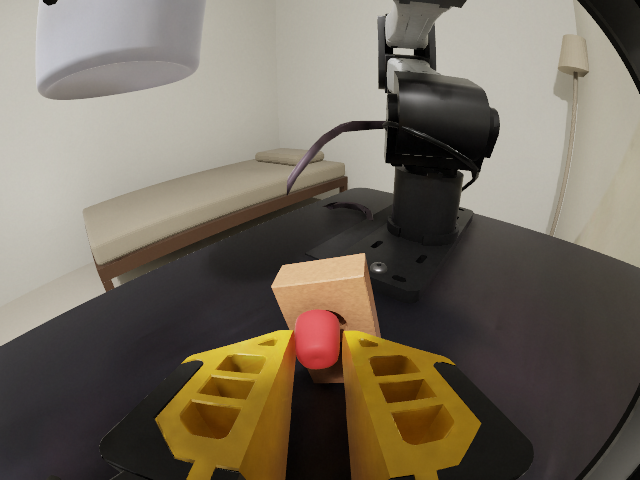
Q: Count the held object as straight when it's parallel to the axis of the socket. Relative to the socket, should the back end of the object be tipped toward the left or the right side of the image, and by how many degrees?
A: Toward the left side, 9 degrees

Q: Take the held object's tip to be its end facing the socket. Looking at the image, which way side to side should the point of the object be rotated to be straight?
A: Right

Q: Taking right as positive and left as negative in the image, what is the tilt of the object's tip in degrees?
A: -9°

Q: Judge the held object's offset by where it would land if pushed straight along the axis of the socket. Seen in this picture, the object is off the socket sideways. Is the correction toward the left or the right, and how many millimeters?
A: Toward the right, 3 mm

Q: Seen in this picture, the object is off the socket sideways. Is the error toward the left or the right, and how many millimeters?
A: Toward the left, 3 mm

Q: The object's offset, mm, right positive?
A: -3 mm

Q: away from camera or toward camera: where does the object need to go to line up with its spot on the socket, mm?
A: away from camera, 4 mm
